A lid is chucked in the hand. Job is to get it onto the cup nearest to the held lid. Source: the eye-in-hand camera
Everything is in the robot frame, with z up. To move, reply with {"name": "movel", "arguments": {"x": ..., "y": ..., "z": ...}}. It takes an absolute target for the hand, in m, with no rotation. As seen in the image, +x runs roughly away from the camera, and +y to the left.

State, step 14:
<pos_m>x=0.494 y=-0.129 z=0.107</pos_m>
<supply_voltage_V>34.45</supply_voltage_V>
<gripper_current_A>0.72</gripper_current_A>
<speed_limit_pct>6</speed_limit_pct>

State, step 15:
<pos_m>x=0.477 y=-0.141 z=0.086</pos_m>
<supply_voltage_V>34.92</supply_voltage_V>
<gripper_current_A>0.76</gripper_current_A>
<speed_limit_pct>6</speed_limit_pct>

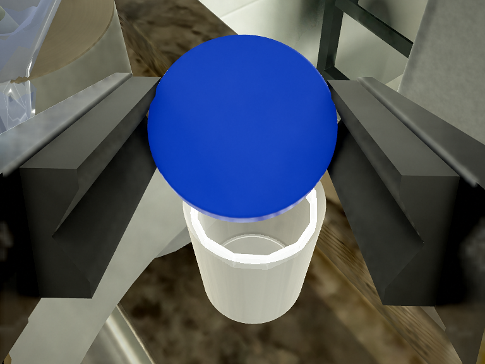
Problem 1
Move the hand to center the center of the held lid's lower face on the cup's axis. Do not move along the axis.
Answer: {"name": "movel", "arguments": {"x": 0.477, "y": -0.144, "z": 0.086}}
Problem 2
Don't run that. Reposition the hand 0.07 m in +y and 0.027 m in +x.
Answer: {"name": "movel", "arguments": {"x": 0.504, "y": -0.071, "z": 0.086}}
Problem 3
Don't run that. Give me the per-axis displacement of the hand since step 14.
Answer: x=-0.017 y=-0.012 z=-0.021
